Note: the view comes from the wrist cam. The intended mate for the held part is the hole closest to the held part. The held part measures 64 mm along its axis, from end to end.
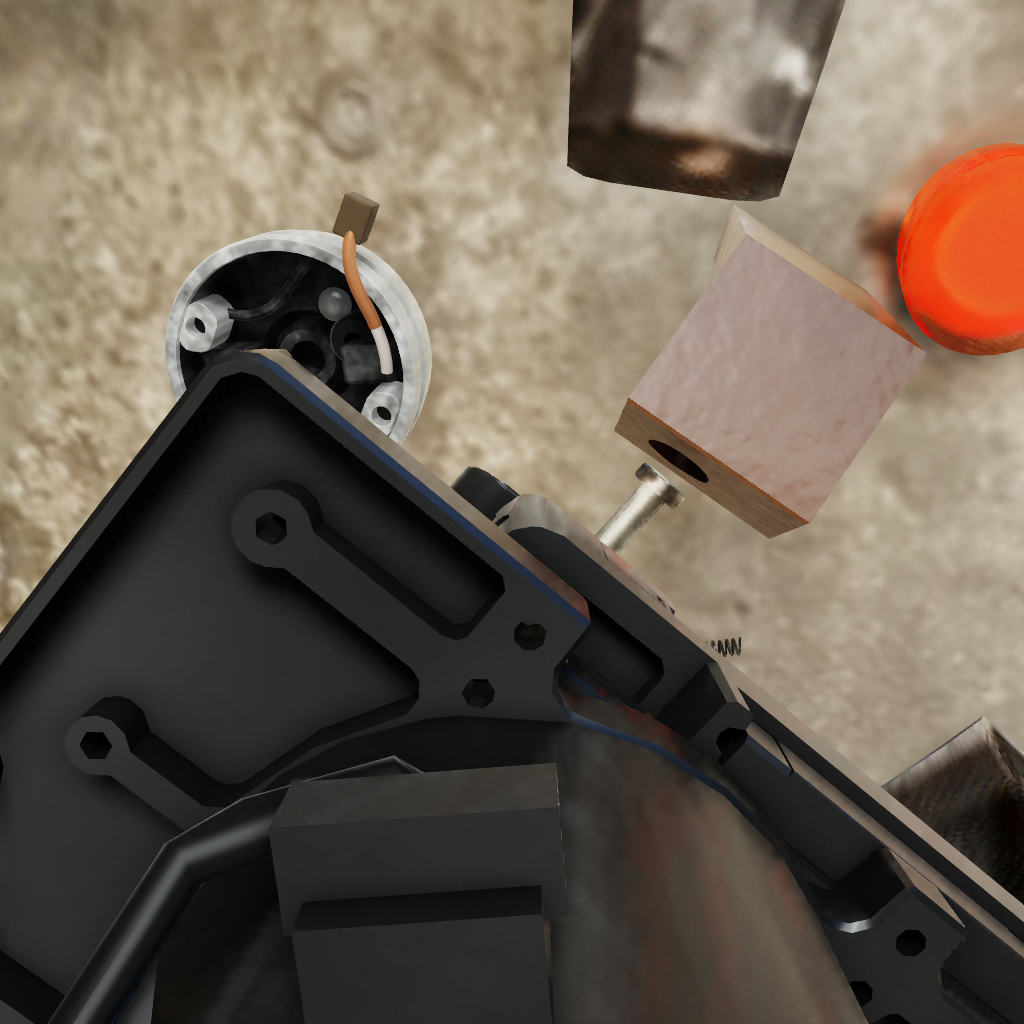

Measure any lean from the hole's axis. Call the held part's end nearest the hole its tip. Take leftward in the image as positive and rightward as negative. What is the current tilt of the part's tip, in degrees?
-7°

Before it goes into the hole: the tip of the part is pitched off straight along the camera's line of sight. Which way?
Toward the lens

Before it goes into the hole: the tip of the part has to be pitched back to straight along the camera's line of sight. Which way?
Away from the lens
